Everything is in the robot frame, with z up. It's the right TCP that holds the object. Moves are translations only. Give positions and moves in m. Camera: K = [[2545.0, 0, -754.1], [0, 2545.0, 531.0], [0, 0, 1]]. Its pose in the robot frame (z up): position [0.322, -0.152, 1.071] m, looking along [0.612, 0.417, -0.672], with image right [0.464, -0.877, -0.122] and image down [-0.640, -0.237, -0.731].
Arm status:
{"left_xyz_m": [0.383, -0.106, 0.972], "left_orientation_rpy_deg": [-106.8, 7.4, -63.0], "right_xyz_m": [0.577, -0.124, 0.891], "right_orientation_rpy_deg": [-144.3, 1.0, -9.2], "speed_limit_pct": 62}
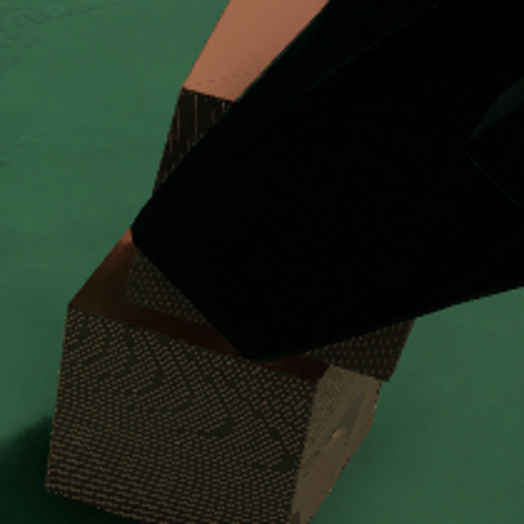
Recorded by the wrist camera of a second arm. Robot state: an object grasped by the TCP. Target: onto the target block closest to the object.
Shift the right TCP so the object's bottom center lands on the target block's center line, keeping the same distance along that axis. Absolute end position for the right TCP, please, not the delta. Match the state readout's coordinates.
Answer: [0.580, -0.119, 0.891]
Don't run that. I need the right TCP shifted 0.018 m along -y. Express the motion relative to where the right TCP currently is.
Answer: [0.000, -0.018, 0.000]
